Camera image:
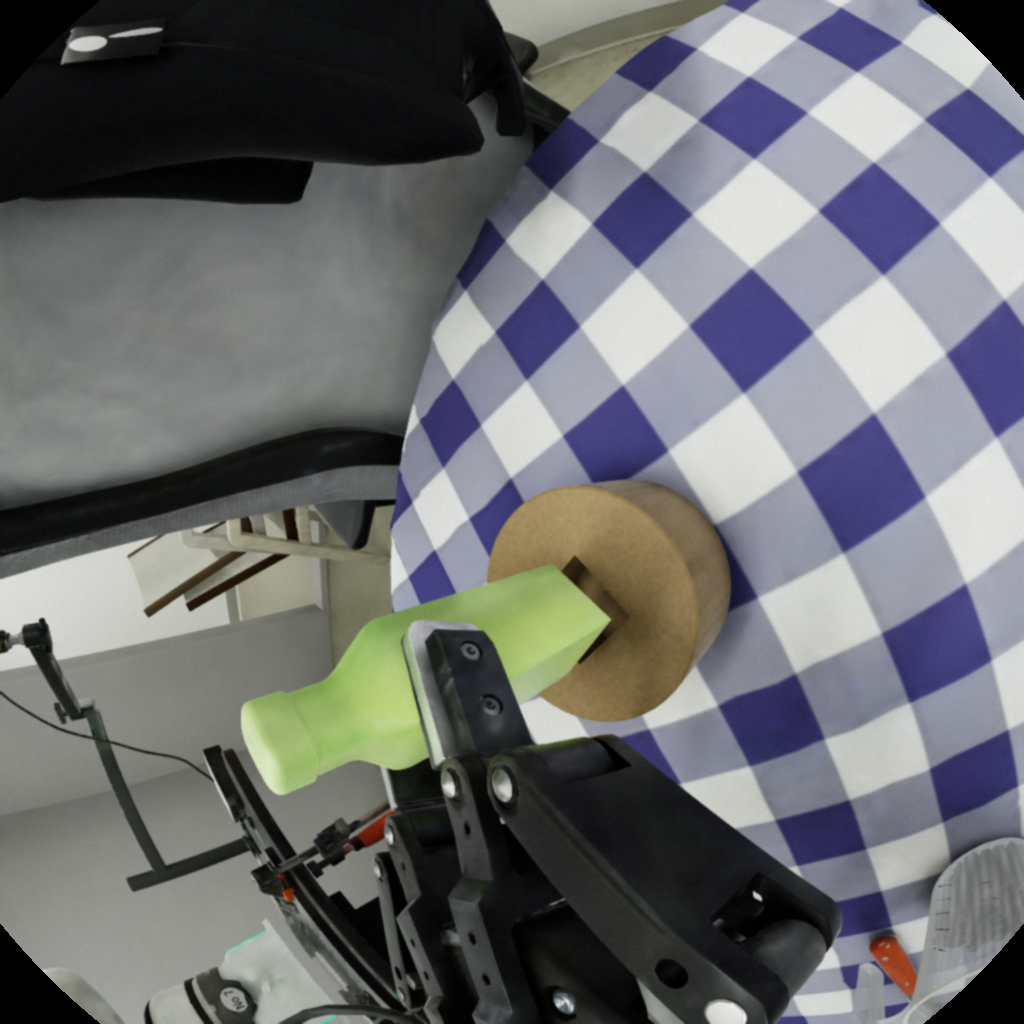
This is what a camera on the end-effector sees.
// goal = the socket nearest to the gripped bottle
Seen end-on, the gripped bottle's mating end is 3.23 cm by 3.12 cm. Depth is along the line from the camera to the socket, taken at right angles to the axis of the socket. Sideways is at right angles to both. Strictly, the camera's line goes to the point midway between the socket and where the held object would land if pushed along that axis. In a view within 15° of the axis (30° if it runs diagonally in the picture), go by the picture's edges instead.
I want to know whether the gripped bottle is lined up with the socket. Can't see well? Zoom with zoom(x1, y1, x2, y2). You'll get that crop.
zoom(270, 380, 710, 820)
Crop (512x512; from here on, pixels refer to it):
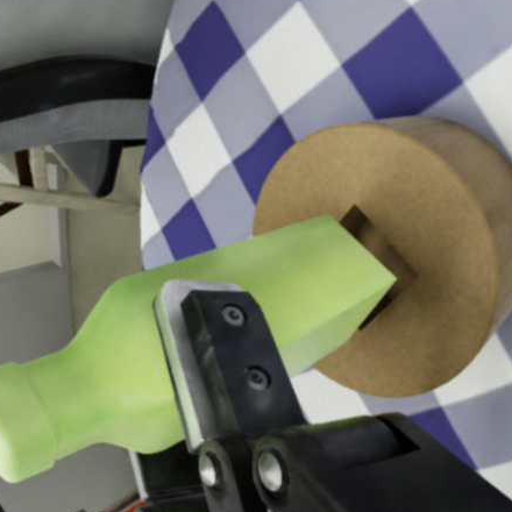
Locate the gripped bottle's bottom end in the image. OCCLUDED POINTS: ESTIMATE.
[341, 277]
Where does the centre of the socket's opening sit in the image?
[358, 269]
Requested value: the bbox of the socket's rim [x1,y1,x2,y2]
[304, 203, 419, 330]
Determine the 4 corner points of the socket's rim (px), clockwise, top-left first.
[354, 203], [419, 275], [360, 330], [304, 263]
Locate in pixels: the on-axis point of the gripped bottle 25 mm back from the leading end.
[294, 301]
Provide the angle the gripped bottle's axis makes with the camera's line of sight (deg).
38 deg
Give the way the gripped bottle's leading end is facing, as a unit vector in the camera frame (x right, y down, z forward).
[0.64, -0.11, 0.76]
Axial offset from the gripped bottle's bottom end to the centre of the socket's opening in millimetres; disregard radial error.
13 mm
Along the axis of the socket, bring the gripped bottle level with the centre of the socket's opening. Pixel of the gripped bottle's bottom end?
[362, 266]
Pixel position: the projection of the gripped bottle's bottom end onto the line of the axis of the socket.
[337, 280]
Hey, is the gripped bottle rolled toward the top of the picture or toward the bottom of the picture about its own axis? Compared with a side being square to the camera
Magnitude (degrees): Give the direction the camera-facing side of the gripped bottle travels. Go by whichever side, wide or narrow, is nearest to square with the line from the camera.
up, 21 deg
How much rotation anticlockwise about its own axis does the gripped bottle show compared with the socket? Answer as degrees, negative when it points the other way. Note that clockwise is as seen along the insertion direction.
6
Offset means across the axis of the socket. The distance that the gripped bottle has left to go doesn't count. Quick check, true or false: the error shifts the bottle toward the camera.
True
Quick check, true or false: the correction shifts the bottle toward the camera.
False
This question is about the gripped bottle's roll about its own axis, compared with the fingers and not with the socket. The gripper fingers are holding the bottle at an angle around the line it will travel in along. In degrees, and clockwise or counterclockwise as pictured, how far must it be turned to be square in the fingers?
3 degrees, clockwise
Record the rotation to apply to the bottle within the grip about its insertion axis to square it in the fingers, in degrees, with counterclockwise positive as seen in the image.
-3°
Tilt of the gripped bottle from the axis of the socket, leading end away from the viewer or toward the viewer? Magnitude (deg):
0 deg
